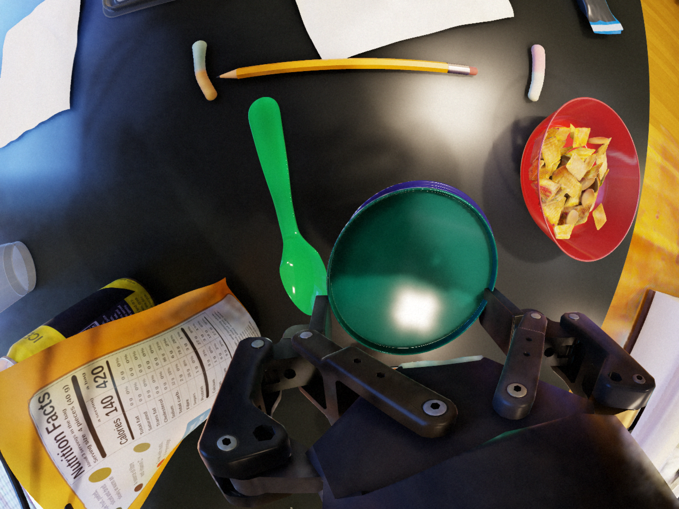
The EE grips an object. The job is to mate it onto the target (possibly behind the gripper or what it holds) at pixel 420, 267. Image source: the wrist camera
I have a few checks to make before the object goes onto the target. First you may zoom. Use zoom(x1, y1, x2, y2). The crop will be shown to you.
zoom(250, 80, 590, 420)
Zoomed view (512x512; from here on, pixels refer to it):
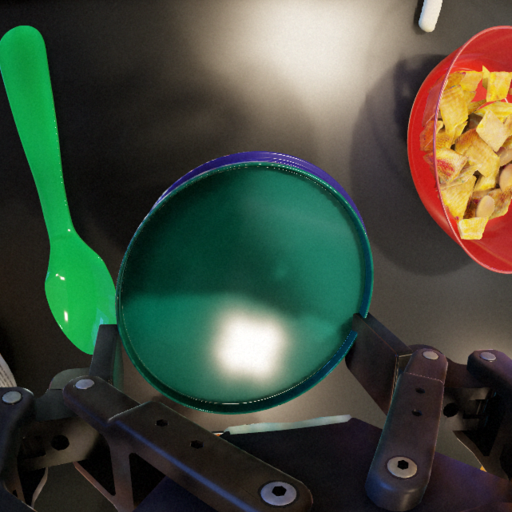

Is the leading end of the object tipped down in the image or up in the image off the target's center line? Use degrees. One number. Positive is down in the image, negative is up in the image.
-1.0

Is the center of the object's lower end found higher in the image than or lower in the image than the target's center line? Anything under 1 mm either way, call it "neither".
Lower

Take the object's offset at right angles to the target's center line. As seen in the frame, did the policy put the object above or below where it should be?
Below

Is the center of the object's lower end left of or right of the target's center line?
Left

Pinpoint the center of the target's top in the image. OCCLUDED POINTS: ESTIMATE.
(257, 281)

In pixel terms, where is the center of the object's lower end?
(248, 293)

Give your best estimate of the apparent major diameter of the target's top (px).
248 px

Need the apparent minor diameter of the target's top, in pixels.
230 px

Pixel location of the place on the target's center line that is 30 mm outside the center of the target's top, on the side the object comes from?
(283, 313)

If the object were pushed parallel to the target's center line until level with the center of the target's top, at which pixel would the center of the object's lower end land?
(245, 289)
